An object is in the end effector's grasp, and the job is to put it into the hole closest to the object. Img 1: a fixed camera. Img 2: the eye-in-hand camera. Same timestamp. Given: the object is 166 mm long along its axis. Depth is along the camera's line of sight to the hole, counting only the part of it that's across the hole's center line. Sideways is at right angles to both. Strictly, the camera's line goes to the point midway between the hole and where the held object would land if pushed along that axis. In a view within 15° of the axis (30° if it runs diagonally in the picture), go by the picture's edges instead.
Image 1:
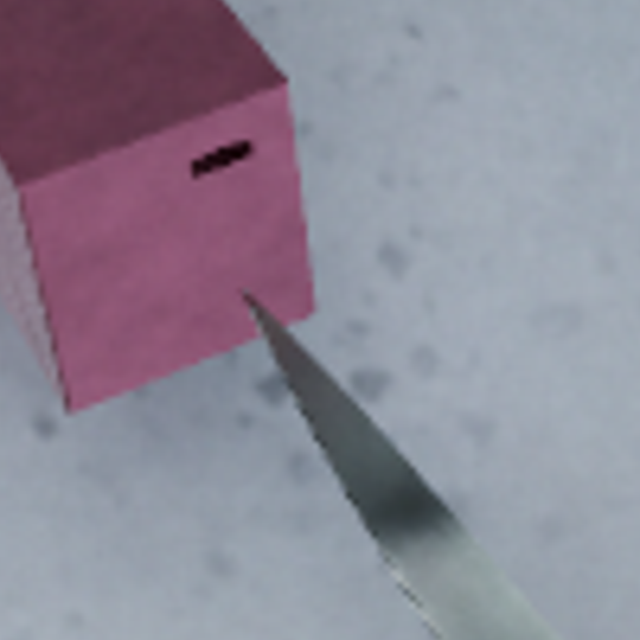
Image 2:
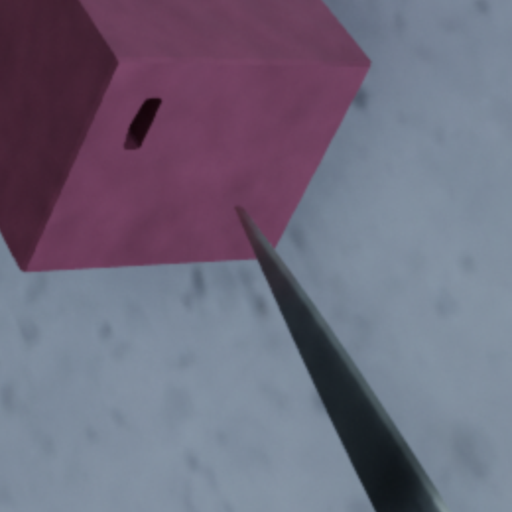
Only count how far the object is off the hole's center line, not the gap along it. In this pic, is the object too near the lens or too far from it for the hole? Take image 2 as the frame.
Too far

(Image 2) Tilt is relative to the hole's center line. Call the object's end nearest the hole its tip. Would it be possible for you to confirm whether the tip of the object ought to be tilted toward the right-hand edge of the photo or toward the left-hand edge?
It ought to be tilted toward the left-hand edge.

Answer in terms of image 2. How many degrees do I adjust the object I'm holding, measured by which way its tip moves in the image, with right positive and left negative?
-4°

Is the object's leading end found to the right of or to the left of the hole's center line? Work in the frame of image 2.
right

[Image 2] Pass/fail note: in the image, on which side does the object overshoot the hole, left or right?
Right

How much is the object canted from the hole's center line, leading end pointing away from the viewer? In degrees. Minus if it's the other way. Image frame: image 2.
3

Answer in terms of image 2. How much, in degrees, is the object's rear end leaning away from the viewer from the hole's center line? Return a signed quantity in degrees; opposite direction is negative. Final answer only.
-3
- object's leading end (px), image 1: (240, 287)
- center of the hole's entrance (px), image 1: (221, 157)
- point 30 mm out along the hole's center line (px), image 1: (406, 409)
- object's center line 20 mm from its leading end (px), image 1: (354, 446)
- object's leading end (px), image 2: (238, 205)
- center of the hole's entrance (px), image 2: (140, 124)
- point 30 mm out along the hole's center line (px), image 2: (325, 412)
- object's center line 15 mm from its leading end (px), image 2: (317, 348)
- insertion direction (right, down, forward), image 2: [-0.43, -0.57, 0.70]
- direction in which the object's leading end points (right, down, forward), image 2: [-0.36, -0.58, 0.73]
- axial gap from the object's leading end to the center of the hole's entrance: 7 mm
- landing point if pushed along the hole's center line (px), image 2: (198, 146)
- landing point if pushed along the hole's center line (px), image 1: (202, 232)

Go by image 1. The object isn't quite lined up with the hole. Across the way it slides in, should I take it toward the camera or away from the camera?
toward

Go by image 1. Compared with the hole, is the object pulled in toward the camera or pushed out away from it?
Pushed out
